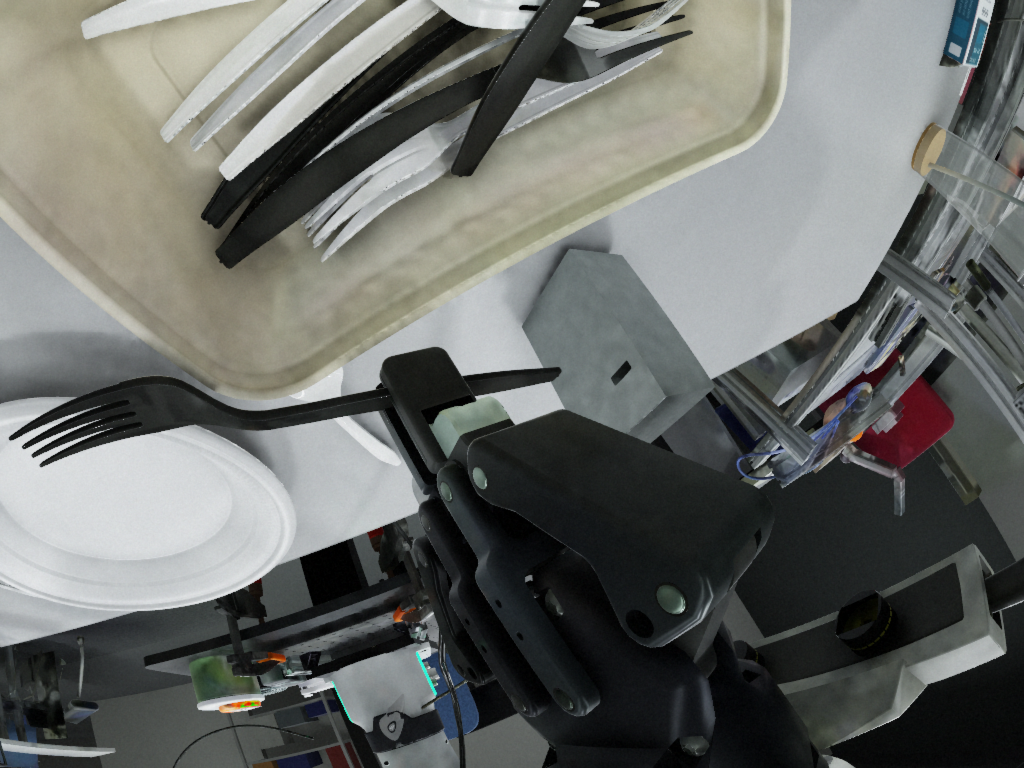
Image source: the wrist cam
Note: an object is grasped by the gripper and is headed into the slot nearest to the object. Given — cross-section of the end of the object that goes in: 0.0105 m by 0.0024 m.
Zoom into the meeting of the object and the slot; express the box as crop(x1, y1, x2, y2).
crop(440, 270, 640, 470)
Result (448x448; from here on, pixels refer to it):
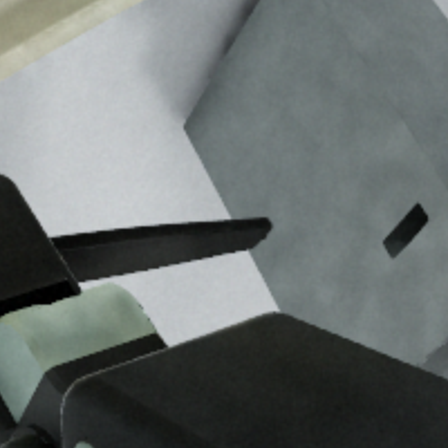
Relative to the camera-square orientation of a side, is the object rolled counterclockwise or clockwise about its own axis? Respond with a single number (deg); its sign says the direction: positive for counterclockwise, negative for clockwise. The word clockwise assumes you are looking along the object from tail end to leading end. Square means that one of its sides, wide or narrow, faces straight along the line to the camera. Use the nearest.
25
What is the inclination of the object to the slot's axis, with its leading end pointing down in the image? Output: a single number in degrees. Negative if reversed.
-2
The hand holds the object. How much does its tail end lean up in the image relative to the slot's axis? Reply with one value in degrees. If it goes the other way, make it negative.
-2
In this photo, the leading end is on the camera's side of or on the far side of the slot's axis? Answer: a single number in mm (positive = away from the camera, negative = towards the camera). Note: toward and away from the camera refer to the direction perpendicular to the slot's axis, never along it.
3.3
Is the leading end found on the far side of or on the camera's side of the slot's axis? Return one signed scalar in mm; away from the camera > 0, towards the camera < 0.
3.3
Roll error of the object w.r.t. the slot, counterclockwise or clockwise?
clockwise
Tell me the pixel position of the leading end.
[264, 232]
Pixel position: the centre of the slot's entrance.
[405, 231]
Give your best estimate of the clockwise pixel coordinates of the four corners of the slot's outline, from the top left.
[418, 201], [430, 220], [392, 261], [381, 242]
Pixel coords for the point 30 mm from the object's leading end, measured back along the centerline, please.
[110, 257]
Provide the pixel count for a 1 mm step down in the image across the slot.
5.5
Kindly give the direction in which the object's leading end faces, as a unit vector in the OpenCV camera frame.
[0.83, -0.14, 0.54]
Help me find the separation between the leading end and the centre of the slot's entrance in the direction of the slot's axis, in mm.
30.3 mm
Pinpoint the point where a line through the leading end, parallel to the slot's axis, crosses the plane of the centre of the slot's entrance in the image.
[391, 218]
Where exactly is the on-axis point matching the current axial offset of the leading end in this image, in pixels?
[279, 247]
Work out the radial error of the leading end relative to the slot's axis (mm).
4.2 mm
